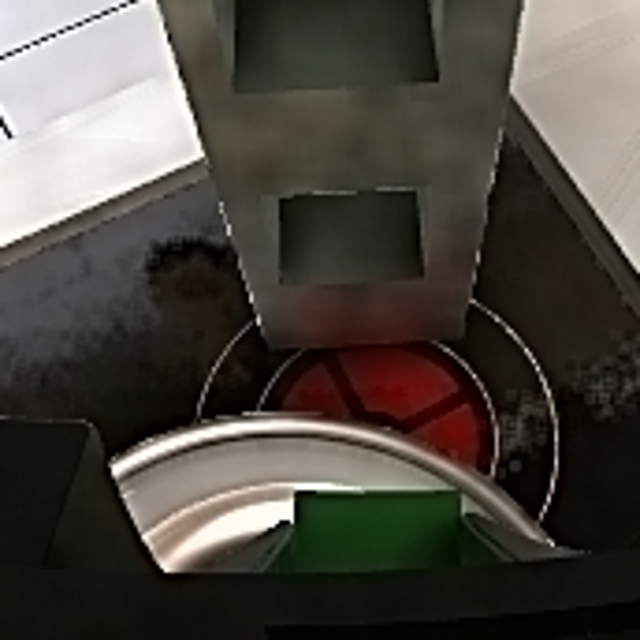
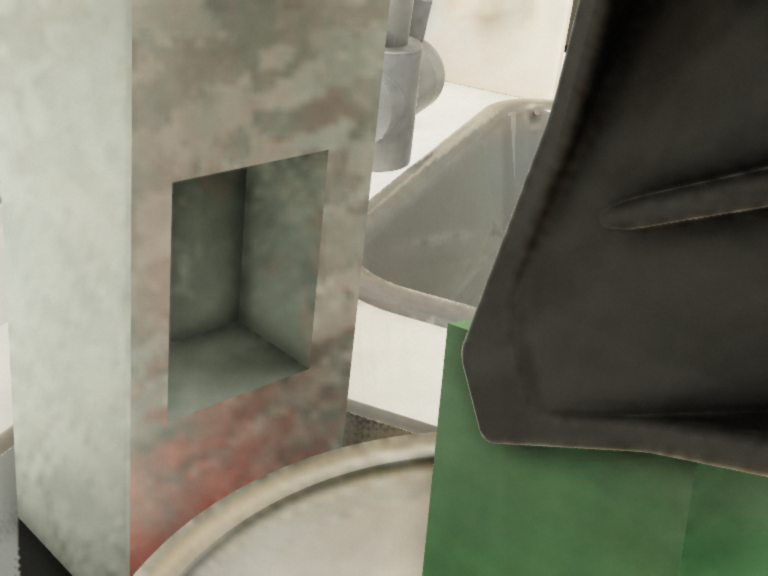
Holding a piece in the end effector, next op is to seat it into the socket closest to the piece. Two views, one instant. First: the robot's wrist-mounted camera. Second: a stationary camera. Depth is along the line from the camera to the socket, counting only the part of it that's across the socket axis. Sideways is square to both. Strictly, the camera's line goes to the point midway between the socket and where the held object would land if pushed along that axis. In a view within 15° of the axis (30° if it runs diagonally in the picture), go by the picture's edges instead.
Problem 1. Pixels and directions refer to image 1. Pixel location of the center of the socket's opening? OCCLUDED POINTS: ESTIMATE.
(349, 241)
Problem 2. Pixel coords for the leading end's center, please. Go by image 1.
(365, 529)
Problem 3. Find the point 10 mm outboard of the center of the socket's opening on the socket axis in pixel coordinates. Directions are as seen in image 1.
(351, 288)
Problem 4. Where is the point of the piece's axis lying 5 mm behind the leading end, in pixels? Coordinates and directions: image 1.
(366, 555)
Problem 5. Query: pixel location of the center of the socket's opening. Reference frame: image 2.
(248, 285)
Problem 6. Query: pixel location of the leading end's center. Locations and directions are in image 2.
(500, 445)
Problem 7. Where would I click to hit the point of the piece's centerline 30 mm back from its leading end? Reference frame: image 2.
(689, 528)
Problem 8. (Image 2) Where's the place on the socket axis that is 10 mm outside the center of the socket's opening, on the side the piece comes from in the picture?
(285, 309)
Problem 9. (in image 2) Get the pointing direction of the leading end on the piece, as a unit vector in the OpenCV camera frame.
[-0.68, -0.23, 0.70]
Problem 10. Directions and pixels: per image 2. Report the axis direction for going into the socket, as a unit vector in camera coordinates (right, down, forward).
[-0.68, -0.39, 0.62]
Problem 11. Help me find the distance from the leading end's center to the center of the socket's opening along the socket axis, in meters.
0.0571 m
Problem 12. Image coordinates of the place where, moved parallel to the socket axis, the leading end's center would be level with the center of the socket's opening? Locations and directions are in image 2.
(249, 284)
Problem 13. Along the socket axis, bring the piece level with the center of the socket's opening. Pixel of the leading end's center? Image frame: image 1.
(350, 241)
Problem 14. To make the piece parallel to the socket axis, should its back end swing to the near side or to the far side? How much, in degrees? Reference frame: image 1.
far side, 10 deg
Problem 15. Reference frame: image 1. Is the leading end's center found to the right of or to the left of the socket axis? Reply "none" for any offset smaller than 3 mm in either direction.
none
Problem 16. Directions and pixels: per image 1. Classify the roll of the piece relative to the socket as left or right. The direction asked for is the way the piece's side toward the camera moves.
right
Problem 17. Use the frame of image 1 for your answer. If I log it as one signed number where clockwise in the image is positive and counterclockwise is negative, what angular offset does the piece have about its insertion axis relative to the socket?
8°
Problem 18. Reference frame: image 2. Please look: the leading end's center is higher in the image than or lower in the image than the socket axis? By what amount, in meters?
higher, 0.0002 m
